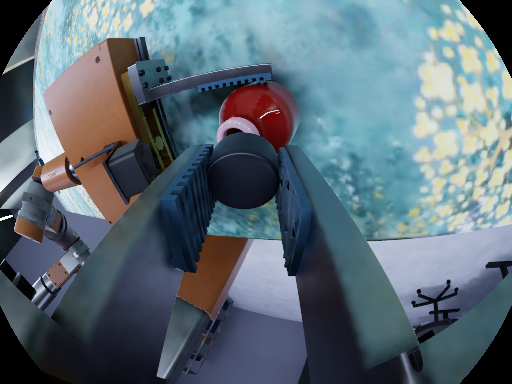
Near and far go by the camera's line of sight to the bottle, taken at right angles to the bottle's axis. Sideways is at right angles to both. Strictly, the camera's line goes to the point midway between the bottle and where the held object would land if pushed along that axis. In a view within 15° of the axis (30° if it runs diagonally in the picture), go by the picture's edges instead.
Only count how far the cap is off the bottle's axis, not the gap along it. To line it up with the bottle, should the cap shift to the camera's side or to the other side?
the other side

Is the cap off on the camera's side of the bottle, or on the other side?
the camera's side

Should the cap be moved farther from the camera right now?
Yes

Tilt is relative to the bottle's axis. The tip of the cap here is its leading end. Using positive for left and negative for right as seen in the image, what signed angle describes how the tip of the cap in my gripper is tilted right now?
16°

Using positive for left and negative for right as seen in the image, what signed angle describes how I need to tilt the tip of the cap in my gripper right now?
-16°

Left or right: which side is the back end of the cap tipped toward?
Right

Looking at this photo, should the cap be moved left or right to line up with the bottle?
It should be moved left.
